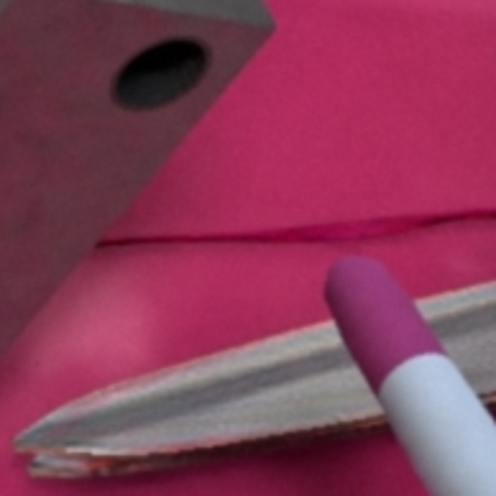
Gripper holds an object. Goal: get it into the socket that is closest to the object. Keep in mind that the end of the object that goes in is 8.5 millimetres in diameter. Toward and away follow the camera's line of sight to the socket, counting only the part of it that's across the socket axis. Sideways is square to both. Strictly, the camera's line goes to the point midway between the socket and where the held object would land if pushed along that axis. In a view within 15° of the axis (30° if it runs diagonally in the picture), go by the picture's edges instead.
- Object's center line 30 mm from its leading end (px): (473, 475)
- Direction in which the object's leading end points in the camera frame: [-0.34, -0.63, 0.70]
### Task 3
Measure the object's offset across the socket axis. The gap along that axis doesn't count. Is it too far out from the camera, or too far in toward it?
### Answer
Too far out from the camera, 8 mm.
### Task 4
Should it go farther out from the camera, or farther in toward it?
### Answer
Farther in toward the camera, 8 mm.
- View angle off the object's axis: 52 deg
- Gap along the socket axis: 0.026 m
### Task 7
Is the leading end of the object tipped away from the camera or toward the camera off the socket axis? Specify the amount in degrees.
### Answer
Away, 6 deg
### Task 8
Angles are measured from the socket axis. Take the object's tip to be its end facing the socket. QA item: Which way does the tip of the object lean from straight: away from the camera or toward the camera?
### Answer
The tip leans 6° away from the camera.
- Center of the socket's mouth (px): (161, 73)
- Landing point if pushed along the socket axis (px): (243, 79)
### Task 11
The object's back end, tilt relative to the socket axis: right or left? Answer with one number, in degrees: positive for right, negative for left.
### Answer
3
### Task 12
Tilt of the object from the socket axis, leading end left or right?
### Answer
Left
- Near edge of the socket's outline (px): (147, 49)
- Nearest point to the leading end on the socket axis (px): (262, 265)
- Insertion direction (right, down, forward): [-0.34, -0.71, 0.62]
